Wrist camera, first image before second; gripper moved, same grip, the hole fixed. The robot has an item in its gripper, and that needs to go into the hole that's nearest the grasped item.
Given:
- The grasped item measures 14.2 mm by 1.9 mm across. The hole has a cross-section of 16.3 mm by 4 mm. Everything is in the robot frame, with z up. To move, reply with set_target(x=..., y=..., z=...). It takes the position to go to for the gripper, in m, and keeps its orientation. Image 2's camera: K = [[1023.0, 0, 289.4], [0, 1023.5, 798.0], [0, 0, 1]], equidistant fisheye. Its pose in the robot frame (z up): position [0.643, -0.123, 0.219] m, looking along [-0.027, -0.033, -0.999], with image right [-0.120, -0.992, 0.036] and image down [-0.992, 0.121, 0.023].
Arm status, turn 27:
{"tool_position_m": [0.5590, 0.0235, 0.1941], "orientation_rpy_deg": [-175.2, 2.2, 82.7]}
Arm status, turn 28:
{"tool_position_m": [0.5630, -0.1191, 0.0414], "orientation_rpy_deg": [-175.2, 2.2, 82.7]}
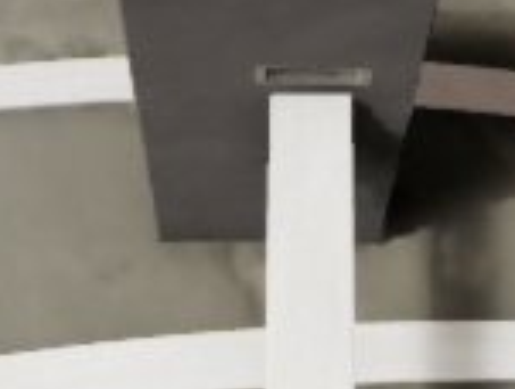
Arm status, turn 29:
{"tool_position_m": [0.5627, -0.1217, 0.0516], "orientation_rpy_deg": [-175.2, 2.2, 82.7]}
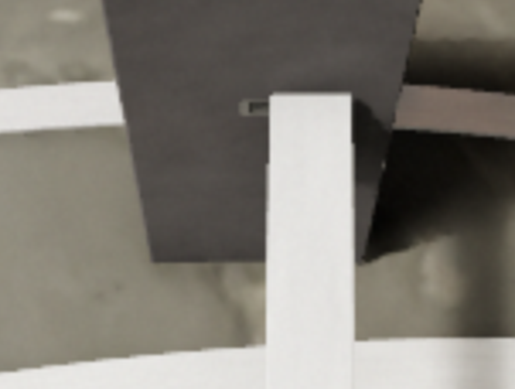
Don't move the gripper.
set_target(x=0.5627, y=-0.1217, z=0.0516)
